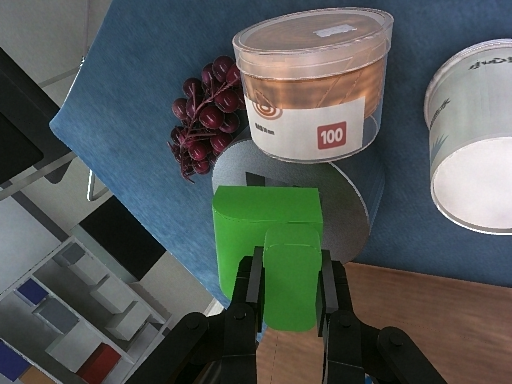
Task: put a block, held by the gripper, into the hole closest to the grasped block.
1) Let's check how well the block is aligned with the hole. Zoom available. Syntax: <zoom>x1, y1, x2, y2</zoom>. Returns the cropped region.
<zoom>170, 50, 460, 340</zoom>
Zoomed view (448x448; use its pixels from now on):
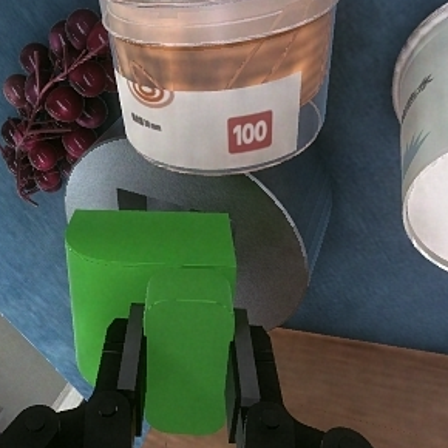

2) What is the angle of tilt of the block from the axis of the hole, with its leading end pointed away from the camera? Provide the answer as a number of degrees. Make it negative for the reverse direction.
22

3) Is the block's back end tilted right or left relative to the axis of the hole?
right

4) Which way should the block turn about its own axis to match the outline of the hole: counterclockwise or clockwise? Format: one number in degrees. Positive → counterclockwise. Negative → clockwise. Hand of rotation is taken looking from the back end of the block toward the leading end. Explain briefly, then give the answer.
Across its leading end, its midline runs from (80, 272) to (223, 277)
Matched to the hole, that would run from (80, 269) to (222, 280)
So it's rolled about 2° counterclockwise
So: -2

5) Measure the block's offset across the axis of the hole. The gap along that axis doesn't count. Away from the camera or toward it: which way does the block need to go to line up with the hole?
away

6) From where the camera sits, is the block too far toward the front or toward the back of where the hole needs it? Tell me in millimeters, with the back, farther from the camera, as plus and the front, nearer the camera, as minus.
-25.5 mm

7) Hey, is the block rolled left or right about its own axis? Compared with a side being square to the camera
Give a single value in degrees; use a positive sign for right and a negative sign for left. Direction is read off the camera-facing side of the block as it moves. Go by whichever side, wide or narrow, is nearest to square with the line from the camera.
-6
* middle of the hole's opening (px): (173, 249)
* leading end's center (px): (150, 274)
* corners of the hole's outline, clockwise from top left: (116, 187), (237, 221), (226, 307), (124, 271)
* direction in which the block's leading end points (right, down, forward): [0.10, -0.46, 0.88]
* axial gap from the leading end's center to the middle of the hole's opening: 40.4 mm
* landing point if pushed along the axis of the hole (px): (187, 217)
